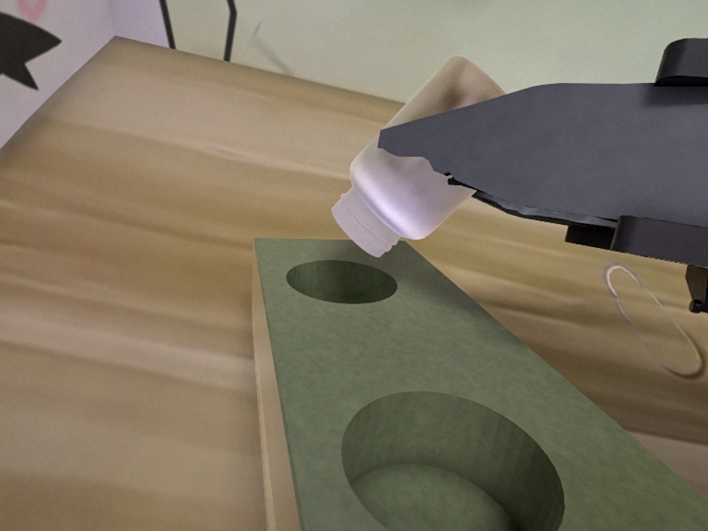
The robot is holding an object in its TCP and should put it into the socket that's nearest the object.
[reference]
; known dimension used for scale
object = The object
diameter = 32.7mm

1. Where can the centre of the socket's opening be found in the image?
(342, 279)
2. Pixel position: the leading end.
(356, 231)
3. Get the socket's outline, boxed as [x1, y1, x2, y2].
[286, 260, 397, 303]
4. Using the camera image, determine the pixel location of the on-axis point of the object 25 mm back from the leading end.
(413, 175)
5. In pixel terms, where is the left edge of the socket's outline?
(286, 273)
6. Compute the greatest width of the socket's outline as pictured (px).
111 px
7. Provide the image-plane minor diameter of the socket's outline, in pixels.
42 px
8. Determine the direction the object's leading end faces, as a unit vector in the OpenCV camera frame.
[-0.69, 0.66, 0.30]
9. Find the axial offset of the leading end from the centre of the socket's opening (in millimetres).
16.8 mm
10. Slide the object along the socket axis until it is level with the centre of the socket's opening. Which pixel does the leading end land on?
(351, 280)
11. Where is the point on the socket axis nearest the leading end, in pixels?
(347, 231)
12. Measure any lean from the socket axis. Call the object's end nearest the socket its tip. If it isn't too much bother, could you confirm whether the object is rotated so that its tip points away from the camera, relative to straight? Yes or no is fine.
Yes
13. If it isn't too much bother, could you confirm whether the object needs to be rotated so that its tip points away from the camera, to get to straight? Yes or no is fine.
No
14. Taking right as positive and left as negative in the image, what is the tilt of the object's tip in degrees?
-37.7°
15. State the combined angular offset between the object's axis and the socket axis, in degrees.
37.8°
